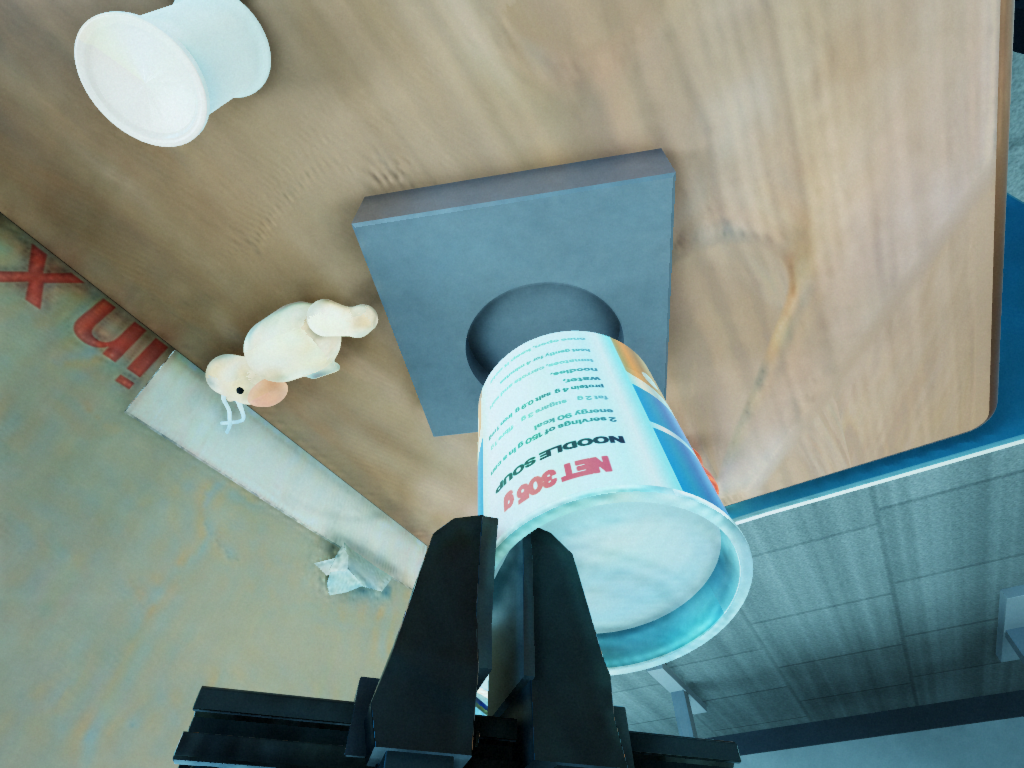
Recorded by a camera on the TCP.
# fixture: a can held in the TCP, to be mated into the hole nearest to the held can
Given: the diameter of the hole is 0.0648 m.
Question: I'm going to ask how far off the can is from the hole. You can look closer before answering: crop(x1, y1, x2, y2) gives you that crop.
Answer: crop(310, 140, 850, 680)
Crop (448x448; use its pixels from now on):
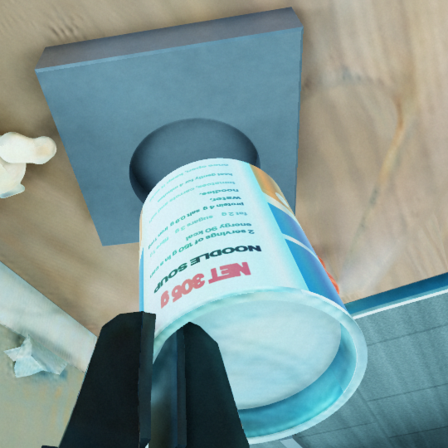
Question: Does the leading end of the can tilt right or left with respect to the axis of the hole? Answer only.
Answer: left
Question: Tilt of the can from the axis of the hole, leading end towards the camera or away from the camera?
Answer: away
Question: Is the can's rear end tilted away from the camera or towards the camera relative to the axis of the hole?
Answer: towards
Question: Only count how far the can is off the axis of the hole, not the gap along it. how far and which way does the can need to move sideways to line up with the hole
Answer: 6 mm left
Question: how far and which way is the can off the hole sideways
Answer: 6 mm right
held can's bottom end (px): (213, 224)
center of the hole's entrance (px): (194, 174)
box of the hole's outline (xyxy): [129, 118, 260, 221]
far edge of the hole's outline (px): (199, 221)
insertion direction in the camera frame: [0.00, -0.67, 0.74]
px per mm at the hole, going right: 2.0
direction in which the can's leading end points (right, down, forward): [-0.05, -0.51, 0.86]
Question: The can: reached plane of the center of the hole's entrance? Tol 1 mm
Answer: no
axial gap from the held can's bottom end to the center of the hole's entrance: 36 mm
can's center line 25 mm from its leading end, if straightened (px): (218, 270)
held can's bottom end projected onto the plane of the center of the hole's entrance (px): (207, 172)
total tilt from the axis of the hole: 12°
